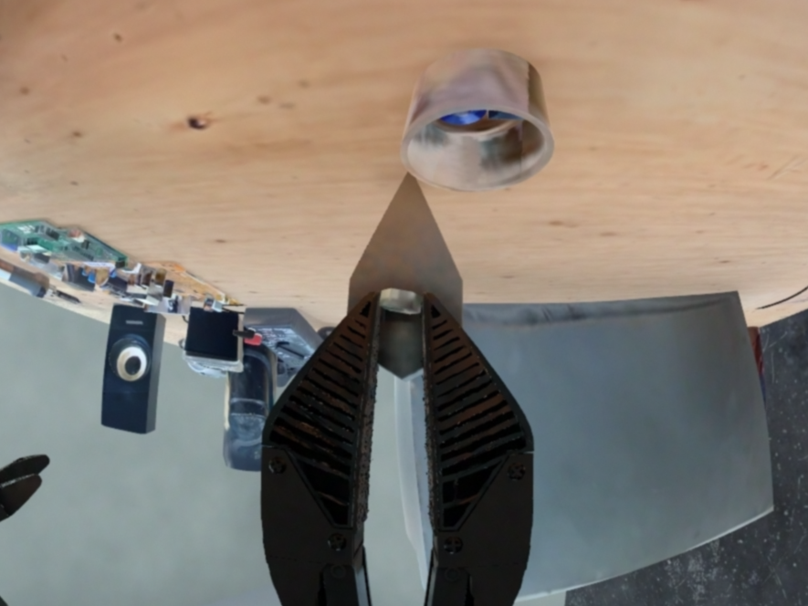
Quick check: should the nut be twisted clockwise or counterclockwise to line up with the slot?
counterclockwise

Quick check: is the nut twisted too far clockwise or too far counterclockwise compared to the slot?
clockwise

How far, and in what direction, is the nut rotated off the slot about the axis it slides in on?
8 degrees clockwise

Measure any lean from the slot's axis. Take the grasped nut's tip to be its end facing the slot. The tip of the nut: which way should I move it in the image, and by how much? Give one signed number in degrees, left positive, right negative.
-4°

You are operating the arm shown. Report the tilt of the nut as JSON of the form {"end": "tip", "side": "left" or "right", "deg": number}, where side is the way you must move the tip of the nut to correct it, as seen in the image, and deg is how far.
{"end": "tip", "side": "right", "deg": 4}

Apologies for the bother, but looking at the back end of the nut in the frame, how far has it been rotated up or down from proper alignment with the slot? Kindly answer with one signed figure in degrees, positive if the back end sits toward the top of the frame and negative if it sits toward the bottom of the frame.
-3°

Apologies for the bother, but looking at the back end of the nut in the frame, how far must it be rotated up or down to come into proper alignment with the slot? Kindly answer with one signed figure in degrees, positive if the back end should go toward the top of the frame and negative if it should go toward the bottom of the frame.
+3°

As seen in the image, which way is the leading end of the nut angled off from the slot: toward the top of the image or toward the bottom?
top

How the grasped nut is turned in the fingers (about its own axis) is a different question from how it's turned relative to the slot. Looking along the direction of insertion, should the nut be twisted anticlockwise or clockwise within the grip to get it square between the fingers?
anticlockwise

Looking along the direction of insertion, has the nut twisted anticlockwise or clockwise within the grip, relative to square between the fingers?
clockwise

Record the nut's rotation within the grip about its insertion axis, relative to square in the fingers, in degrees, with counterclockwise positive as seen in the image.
-9°
